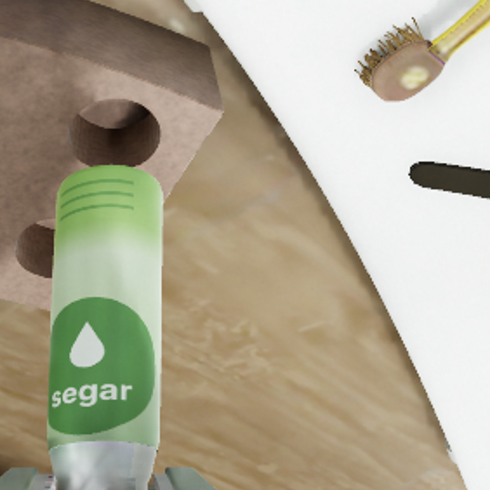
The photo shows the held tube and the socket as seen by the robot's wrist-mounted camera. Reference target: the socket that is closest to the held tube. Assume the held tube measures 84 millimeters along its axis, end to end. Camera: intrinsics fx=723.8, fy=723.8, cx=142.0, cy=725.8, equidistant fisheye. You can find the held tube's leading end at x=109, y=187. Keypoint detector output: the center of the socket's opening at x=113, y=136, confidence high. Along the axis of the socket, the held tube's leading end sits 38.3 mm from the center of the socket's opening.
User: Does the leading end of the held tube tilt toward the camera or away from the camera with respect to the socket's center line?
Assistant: Toward
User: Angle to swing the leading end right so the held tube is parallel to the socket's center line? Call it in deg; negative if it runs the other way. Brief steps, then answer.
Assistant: Leading end at x=109, y=187
50 mm back along its center line: x=108, y=435
If it were straight, that would be at x=104, y=370
The difference has a component of 5.7 px right
At about 6.42 px/mm, that's 5.7 / 6.42 = 0.9 mm
Its rear end leans asin(0.9 / 50) = 1° that way, so its leading end points left
Answer: +1
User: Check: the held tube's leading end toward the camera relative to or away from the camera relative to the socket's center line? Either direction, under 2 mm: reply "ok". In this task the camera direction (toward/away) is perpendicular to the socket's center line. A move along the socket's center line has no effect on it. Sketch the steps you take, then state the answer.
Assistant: Leading end at x=109, y=187, socket at x=113, y=136
Gap along the axis ≈ 38.3 mm
Pushed straight in, it lands at x=112, y=104
Its miss has a component of 31.3 px toward the camera
Scale that way ≈ 3.57 px/mm
Offset = 31.3 / 3.57 = 8.8 mm
Answer: Toward
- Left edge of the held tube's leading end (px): x=57, y=188
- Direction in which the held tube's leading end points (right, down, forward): [0.00, -0.98, -0.19]
